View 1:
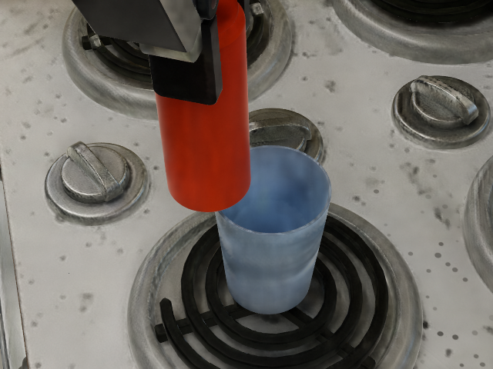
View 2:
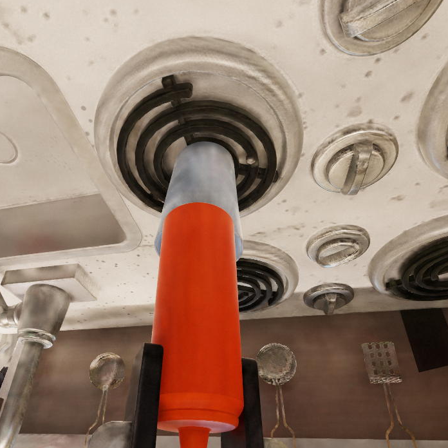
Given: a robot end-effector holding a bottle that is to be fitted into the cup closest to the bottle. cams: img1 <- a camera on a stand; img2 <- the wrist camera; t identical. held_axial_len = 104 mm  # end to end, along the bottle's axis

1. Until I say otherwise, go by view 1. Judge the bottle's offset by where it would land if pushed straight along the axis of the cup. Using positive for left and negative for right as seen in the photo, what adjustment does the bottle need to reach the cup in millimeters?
-24.8 mm
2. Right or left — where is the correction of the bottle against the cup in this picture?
Right
